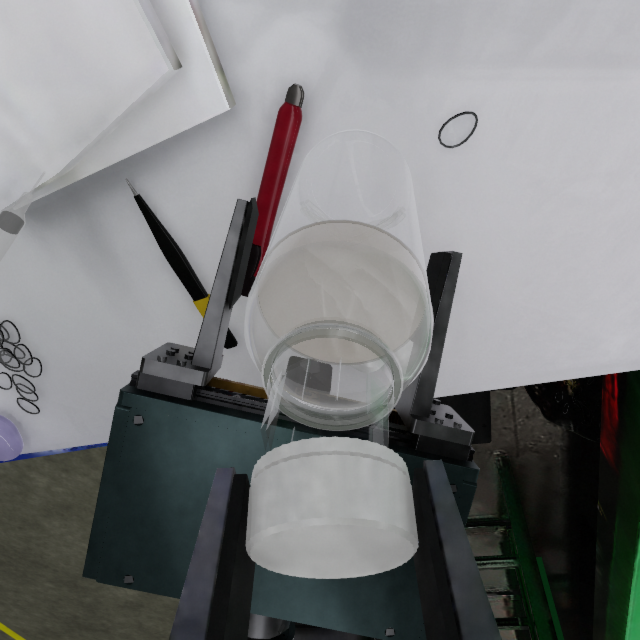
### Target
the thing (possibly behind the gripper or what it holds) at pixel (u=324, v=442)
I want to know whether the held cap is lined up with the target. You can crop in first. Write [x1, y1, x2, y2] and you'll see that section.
[220, 370, 460, 610]
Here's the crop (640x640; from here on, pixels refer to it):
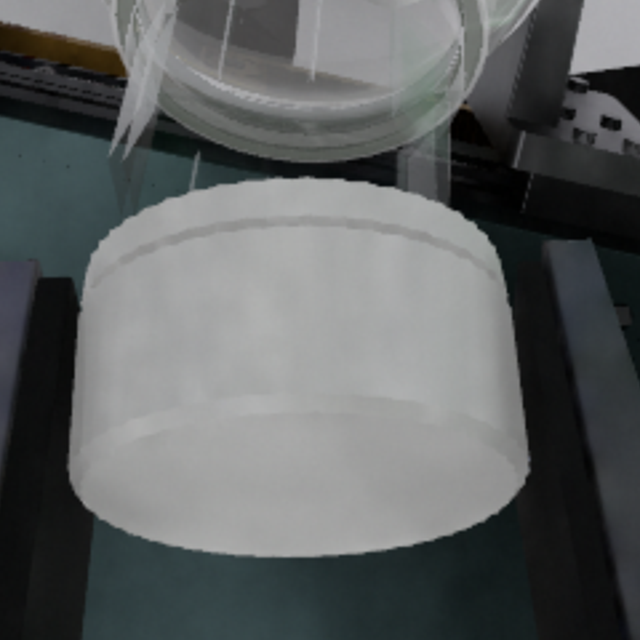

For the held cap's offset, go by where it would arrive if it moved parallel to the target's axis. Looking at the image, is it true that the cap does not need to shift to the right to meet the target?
Yes

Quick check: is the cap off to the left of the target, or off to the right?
It's off to the right.

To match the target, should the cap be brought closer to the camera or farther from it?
Closer

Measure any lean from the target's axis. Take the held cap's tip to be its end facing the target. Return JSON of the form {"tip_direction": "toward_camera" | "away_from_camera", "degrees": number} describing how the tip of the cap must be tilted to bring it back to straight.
{"tip_direction": "away_from_camera", "degrees": 10.2}

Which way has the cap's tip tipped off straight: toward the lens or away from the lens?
Toward the lens, by 10.2°.

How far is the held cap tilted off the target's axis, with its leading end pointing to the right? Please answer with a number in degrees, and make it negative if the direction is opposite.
-6.7

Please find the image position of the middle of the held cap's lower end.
[293, 281]

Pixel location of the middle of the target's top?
[279, 193]

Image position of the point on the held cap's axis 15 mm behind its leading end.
[297, 449]

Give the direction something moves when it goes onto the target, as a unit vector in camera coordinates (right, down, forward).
[0.10, -0.59, 0.80]

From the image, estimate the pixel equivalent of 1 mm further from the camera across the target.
6.8

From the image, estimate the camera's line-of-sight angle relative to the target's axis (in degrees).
50.8°

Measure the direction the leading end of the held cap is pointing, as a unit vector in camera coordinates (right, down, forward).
[-0.01, -0.73, 0.69]

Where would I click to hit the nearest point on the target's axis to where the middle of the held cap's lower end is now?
[272, 252]

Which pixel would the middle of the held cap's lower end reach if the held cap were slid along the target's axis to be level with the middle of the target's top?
[299, 221]

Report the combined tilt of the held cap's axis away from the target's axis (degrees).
12.2°
